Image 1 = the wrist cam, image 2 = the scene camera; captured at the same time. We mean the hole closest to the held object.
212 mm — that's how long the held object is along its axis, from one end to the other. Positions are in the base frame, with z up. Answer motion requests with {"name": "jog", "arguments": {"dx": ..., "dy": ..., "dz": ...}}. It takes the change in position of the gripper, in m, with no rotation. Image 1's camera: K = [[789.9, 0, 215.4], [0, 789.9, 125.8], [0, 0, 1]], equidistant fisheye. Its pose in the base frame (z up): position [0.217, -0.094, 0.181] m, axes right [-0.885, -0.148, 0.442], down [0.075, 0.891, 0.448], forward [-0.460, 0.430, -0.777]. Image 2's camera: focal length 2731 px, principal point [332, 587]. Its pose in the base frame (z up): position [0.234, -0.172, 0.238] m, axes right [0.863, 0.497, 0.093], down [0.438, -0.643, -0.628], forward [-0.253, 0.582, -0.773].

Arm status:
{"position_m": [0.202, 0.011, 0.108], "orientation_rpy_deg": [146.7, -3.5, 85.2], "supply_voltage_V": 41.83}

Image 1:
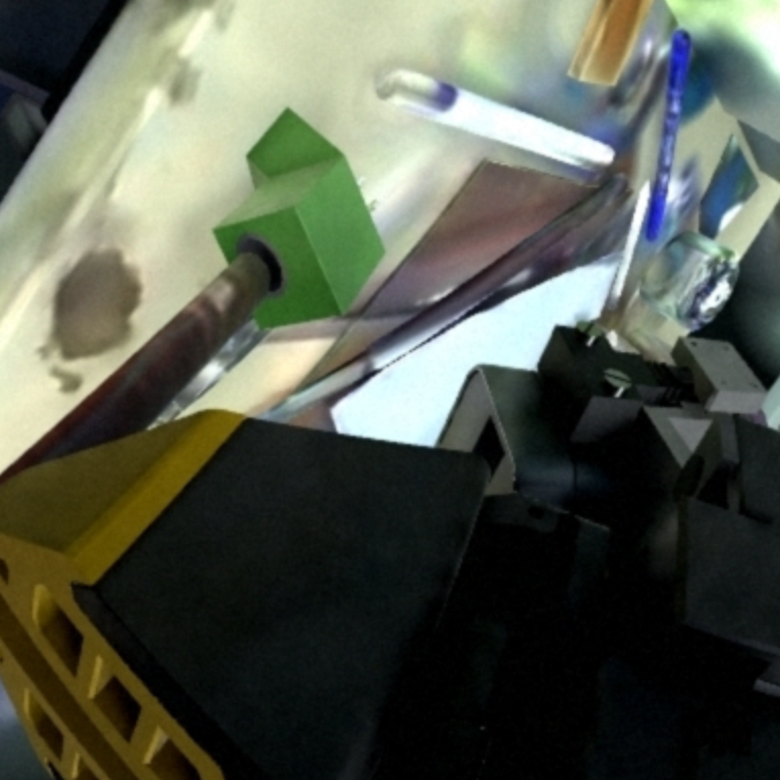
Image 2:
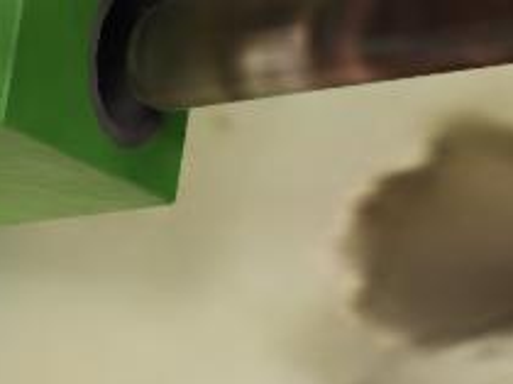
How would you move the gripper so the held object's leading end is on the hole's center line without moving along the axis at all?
{"name": "jog", "arguments": {"dx": 0.000, "dy": 0.000, "dz": 0.000}}
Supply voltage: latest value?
41.83 V
